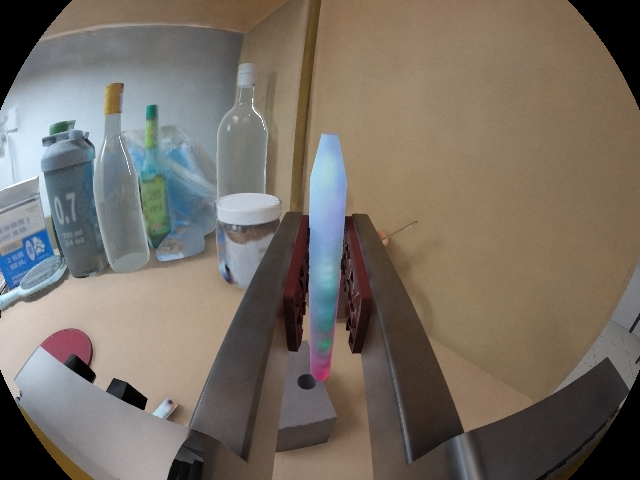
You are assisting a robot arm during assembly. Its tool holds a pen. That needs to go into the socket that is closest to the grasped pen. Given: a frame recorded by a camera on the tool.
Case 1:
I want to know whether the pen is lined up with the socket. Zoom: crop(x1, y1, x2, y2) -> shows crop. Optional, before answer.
crop(260, 320, 360, 420)
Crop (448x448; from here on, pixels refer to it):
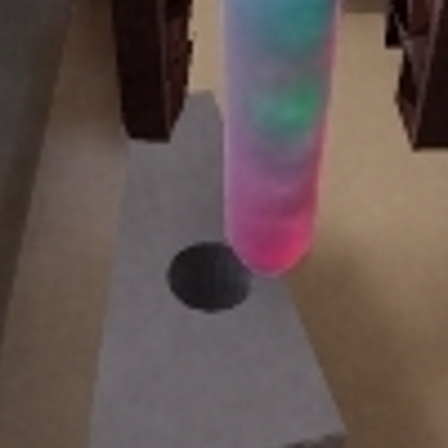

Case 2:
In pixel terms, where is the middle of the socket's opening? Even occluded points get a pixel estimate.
(210, 276)

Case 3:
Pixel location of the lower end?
(269, 248)

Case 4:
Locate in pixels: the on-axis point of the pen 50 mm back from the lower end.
(279, 27)

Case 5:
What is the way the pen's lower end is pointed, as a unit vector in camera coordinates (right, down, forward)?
[-0.02, 0.85, 0.53]

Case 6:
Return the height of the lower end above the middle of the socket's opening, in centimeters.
0.8 cm

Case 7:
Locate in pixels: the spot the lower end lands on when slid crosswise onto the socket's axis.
(214, 244)

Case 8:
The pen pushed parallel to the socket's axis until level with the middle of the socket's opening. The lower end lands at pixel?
(263, 280)

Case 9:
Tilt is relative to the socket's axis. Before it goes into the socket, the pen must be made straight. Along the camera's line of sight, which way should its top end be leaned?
Away from the camera

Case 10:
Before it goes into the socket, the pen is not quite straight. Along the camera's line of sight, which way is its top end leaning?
Toward the camera
